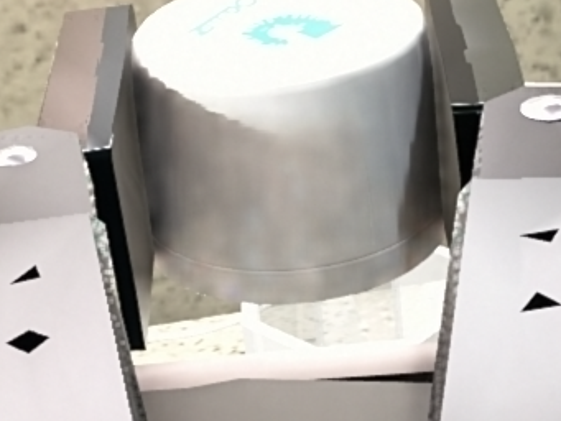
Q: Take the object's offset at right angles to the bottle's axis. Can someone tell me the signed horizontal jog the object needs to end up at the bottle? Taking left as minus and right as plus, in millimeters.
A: +6 mm
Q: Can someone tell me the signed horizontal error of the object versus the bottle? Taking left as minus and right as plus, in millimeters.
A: -6 mm
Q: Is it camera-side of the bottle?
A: Yes.
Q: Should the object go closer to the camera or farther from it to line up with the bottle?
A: Farther
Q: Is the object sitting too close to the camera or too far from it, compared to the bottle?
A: Too close
